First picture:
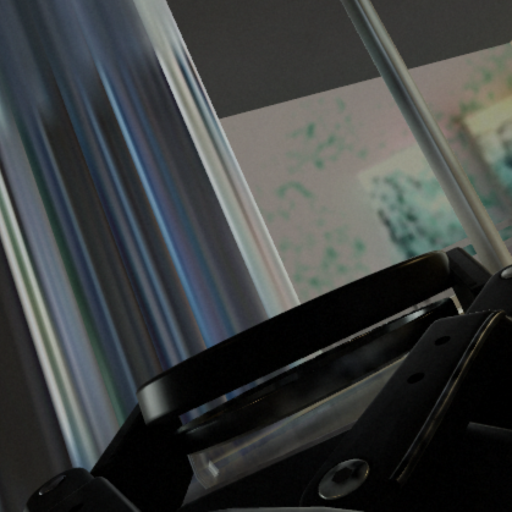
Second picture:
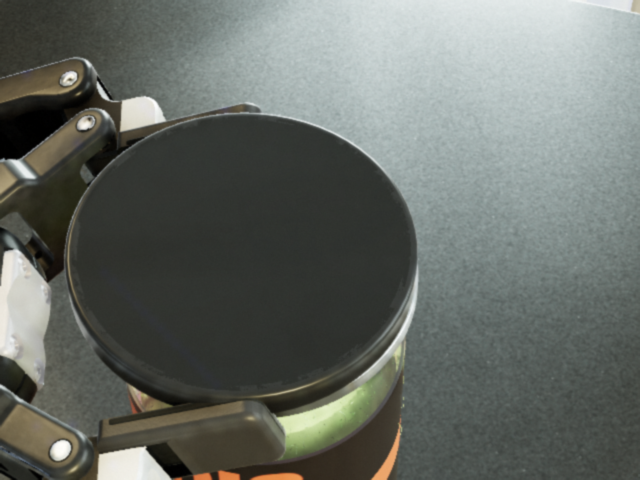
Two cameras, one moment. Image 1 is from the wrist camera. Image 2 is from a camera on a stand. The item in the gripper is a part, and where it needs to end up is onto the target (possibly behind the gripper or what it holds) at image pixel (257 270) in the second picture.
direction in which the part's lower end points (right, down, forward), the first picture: [0.41, 0.87, -0.27]
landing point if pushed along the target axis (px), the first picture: [314, 362]
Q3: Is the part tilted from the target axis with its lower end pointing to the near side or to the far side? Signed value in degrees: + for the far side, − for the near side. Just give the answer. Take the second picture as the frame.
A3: 0.7
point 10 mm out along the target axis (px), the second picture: [255, 245]
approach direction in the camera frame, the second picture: [0.01, 0.60, 0.80]
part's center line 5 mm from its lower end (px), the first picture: [302, 333]
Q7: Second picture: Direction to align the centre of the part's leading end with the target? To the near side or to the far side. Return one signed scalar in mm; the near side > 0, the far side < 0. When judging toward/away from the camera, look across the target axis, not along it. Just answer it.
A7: 0
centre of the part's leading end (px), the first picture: [310, 353]
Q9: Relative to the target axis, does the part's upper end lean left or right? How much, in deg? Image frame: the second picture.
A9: right, 1.0°
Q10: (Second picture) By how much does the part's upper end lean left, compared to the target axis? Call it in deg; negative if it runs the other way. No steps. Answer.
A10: -1.0
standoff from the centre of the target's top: 2 mm
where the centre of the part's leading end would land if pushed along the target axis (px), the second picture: [243, 272]
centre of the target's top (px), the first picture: [314, 362]
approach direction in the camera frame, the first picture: [0.42, 0.87, -0.25]
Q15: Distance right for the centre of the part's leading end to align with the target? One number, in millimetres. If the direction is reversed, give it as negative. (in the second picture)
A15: 3
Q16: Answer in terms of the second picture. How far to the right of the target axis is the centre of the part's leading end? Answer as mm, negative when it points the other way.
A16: -3
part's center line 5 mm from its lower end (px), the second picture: [242, 254]
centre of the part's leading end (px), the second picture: [242, 266]
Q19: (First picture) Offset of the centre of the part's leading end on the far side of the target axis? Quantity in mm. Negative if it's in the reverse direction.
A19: -3
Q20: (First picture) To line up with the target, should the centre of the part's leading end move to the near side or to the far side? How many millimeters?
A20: far side, 3 mm
